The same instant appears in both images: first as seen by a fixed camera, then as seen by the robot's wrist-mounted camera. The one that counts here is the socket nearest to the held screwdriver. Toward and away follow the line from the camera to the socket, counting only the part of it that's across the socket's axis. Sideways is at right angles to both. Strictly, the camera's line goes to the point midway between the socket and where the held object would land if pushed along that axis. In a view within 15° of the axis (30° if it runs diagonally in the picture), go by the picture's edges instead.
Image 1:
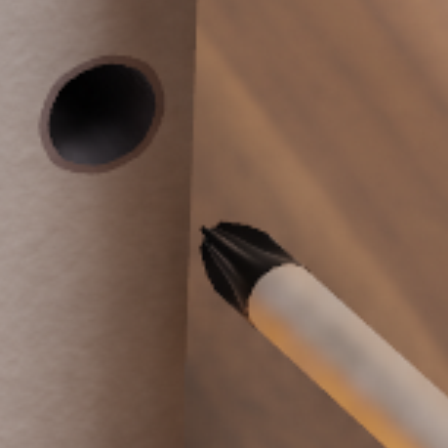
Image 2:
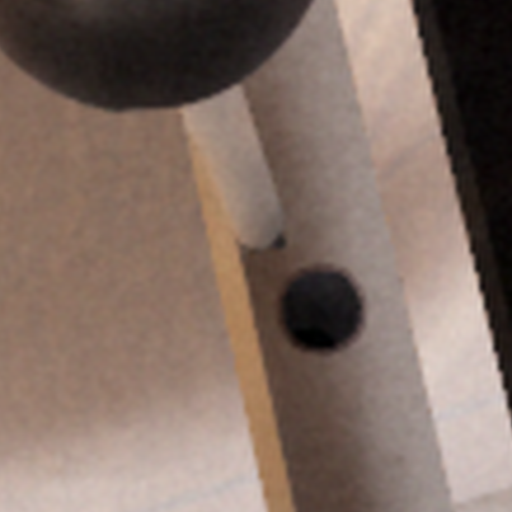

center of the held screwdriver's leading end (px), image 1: (211, 235)
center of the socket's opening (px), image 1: (101, 115)
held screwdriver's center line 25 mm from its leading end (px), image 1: (371, 381)
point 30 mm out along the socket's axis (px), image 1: (244, 296)
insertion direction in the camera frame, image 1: [-0.32, -0.45, 0.83]
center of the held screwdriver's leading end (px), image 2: (265, 241)
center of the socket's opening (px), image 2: (322, 308)
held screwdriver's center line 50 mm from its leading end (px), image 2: (224, 130)
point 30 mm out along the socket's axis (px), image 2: (340, 246)
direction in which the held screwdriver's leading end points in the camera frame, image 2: [0.04, 0.30, 0.95]
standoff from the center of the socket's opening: 0.98 cm
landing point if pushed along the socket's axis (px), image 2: (261, 262)
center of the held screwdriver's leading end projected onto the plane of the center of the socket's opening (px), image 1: (166, 177)
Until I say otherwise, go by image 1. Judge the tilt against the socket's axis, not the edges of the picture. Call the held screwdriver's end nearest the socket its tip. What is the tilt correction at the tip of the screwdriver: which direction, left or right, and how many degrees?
Right, 6°
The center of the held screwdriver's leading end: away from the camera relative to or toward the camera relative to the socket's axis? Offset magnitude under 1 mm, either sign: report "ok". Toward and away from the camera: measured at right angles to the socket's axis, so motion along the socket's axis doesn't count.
away
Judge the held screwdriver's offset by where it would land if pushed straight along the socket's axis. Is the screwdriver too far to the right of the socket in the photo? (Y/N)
Y
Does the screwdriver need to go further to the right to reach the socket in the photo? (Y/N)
N
